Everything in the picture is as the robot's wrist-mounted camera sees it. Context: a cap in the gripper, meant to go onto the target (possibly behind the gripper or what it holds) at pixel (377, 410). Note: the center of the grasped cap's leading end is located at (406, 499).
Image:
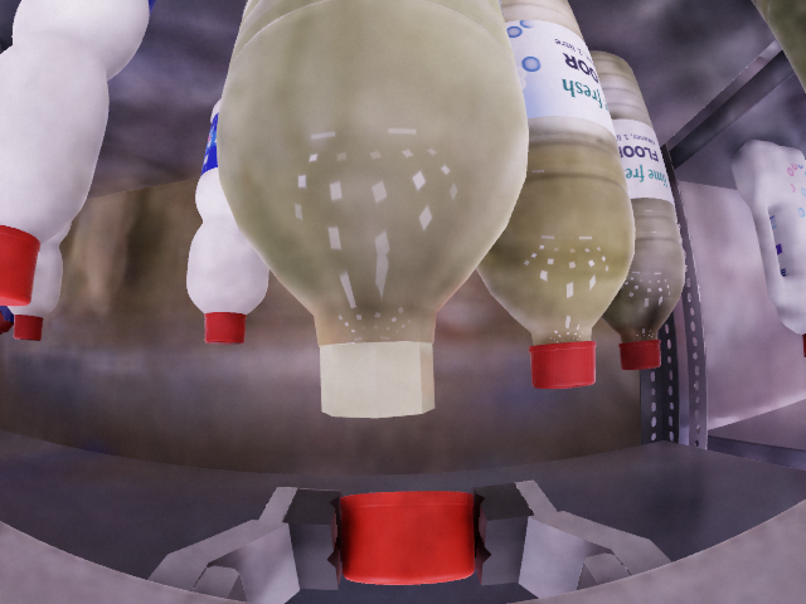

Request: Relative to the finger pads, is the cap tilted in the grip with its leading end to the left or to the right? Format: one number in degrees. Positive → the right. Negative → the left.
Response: 0.0
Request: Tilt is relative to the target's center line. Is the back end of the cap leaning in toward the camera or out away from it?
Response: toward
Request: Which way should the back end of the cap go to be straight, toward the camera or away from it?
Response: Away from the camera, by 25.6°.
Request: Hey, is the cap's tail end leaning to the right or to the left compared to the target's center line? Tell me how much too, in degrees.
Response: Left, 1.2°
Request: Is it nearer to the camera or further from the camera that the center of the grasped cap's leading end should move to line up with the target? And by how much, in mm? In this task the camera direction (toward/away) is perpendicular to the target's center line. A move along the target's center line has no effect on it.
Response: Hard to tell from this view: somewhere between 9 mm nearer and 2 mm further. A closer look or another angle would help.
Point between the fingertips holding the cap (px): (406, 512)
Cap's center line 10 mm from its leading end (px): (407, 541)
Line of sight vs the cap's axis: 83.5°
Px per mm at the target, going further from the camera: 0.5
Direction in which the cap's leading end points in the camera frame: [-0.03, -0.82, 0.57]
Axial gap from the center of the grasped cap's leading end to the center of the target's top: 21 mm
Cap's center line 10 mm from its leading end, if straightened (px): (408, 537)
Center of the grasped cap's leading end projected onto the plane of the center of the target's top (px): (403, 410)
